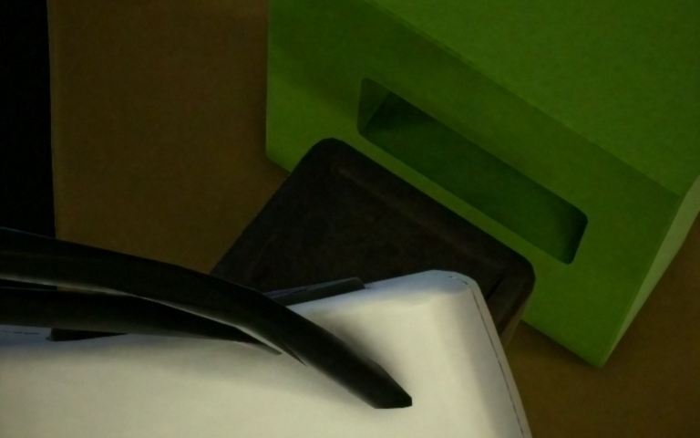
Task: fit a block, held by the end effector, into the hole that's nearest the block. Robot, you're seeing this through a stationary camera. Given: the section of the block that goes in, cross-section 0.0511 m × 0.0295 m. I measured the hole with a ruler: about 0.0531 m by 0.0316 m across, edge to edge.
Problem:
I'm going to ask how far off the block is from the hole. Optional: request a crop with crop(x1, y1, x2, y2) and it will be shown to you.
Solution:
crop(210, 0, 640, 430)
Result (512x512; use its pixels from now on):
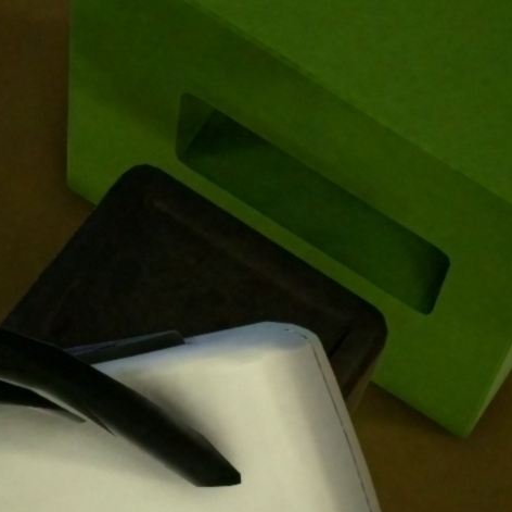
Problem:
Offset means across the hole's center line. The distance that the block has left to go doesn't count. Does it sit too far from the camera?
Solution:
No.
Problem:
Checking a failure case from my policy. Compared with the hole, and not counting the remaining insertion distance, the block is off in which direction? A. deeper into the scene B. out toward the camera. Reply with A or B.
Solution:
B
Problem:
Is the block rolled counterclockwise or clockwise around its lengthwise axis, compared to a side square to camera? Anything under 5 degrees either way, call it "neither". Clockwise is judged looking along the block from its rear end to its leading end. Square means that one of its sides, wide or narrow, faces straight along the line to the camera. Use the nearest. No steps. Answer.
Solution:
Counterclockwise
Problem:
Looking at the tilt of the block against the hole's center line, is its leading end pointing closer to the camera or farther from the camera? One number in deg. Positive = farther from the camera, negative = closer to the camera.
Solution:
11
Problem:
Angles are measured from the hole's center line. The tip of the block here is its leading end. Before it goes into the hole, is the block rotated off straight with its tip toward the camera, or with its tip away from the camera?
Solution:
It's rotated with its tip away from the camera.
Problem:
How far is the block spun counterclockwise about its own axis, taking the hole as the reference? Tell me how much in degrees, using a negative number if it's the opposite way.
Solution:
0
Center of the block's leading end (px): x=254, y=275
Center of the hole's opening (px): x=308, y=205
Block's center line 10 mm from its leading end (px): x=222, y=317
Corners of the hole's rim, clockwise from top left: x=181, y=87, x=453, y=257, x=429, y=319, x=173, y=158
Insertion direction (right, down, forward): [0.55, -0.78, 0.30]
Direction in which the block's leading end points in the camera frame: [0.54, -0.69, 0.48]
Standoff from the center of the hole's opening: 19.3 mm
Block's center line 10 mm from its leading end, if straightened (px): x=221, y=322
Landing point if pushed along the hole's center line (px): x=317, y=184
